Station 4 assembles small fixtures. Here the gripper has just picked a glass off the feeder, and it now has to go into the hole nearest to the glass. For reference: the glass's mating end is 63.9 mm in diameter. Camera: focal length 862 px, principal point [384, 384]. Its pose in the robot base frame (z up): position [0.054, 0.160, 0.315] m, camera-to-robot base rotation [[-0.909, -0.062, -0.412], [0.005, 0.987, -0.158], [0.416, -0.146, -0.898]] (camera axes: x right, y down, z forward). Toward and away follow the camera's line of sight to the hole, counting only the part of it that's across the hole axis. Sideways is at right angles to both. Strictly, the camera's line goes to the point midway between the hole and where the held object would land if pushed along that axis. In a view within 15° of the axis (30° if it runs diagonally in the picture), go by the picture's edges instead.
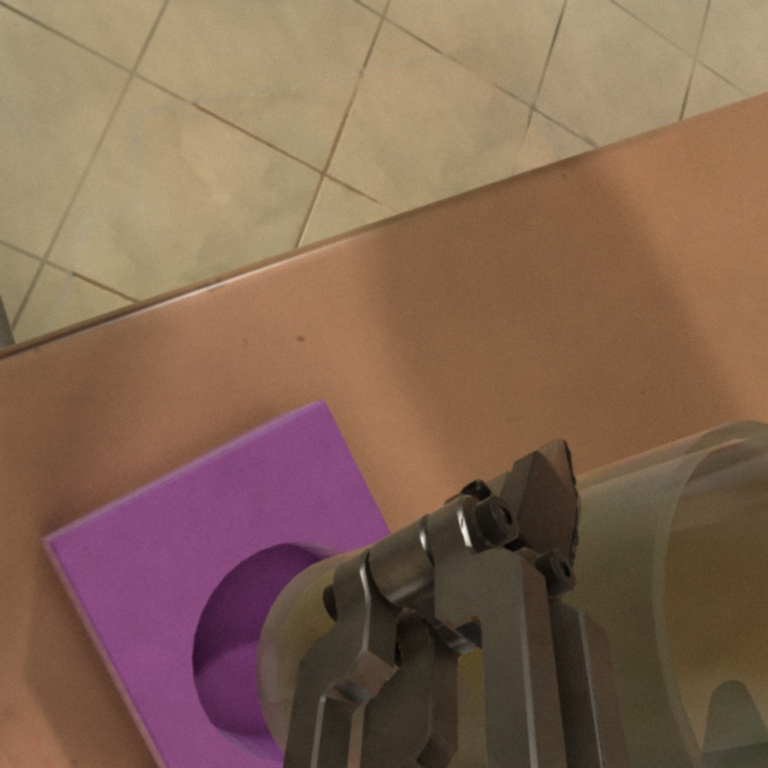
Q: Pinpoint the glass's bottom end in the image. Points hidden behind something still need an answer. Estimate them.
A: [355, 666]
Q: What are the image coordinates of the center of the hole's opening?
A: [298, 649]
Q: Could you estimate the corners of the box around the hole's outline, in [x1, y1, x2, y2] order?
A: [192, 542, 393, 761]
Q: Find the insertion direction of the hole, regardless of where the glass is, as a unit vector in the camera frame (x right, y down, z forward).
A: [-0.42, 0.15, 0.90]
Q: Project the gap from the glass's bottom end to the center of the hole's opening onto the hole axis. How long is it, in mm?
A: 33.9 mm
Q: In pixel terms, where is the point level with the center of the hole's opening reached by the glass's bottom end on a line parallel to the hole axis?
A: [314, 650]
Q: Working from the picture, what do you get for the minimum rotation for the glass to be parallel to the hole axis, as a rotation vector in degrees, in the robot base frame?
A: [-9, 10, 0]
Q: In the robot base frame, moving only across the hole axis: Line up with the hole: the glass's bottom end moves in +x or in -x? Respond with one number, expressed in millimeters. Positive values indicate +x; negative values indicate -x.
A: 5.3
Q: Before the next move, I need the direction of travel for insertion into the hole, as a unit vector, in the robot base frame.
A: [0.00, 0.00, -1.00]
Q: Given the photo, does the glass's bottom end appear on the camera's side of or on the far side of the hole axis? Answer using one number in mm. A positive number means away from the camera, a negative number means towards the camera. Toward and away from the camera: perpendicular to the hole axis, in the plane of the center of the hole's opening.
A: 5.2
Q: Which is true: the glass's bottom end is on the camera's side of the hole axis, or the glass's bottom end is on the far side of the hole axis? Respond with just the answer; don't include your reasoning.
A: far side
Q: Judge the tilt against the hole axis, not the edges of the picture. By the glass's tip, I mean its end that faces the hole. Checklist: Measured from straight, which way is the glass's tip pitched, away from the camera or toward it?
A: The tip is pitched 6° toward the camera.
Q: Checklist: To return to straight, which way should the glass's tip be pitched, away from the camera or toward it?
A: The tip should be pitched 6° away from the camera.
